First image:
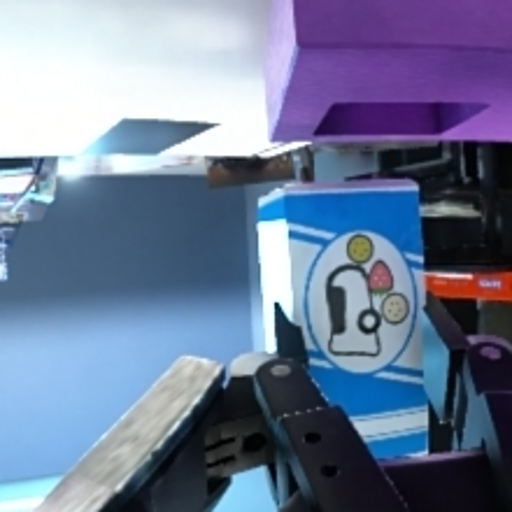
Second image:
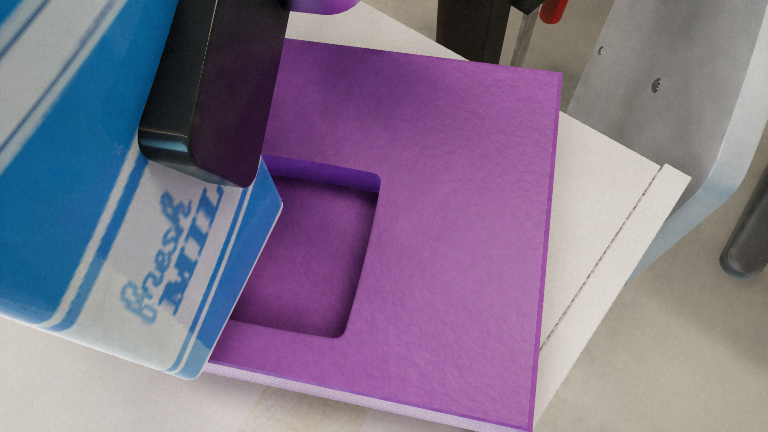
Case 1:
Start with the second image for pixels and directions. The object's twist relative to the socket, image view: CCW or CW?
CW

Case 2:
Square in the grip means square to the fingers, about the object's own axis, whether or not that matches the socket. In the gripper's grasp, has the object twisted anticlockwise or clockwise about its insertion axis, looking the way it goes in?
Clockwise

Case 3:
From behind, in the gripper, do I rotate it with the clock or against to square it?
against

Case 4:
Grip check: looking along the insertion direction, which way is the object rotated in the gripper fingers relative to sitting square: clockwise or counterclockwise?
Clockwise

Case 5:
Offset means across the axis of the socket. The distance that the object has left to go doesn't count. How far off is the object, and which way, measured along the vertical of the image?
11.3 mm toward the bottom

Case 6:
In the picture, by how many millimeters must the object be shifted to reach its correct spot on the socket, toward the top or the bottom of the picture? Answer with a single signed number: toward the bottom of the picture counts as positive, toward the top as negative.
-11.3 mm

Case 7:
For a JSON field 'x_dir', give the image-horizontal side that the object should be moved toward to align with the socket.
right

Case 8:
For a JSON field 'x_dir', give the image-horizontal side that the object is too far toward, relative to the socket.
left
